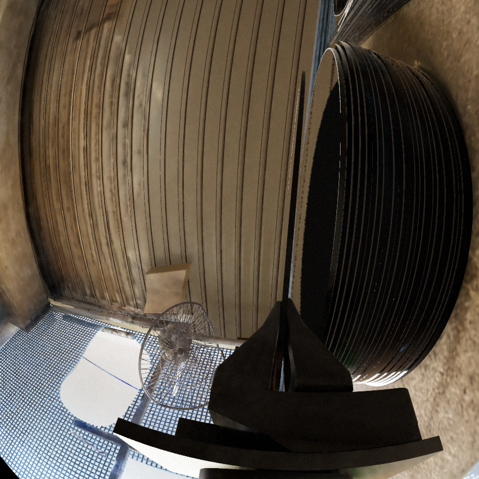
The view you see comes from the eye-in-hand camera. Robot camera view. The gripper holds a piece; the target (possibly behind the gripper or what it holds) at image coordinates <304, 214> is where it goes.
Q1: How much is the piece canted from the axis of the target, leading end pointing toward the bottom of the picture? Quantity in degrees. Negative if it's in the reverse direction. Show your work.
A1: Leading end at (286,239)
10 mm back along its center line: (276,238)
If it were straight, that would be at (276,238)
The difference has a component of 0.0 px toward the top of the picture
At about 1.01 px/mm, that's 0.0 / 1.01 = 0.0 mm
Its rear end leans asin(0.0 / 10) = 0° that way
So: 0

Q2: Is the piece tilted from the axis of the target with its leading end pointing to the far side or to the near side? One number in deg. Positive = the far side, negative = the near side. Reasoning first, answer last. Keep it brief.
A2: If it were straight, the piece would be seen about 89° from end-on
It's seen about 89° from end-on
Its rear end leans 89 - 89 = 0°
So: 0
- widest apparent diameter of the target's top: 336 px
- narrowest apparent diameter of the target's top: 40 px
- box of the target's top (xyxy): [290, 47, 340, 382]
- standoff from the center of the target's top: 15.3 mm
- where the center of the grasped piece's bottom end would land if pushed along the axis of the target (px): (302,240)
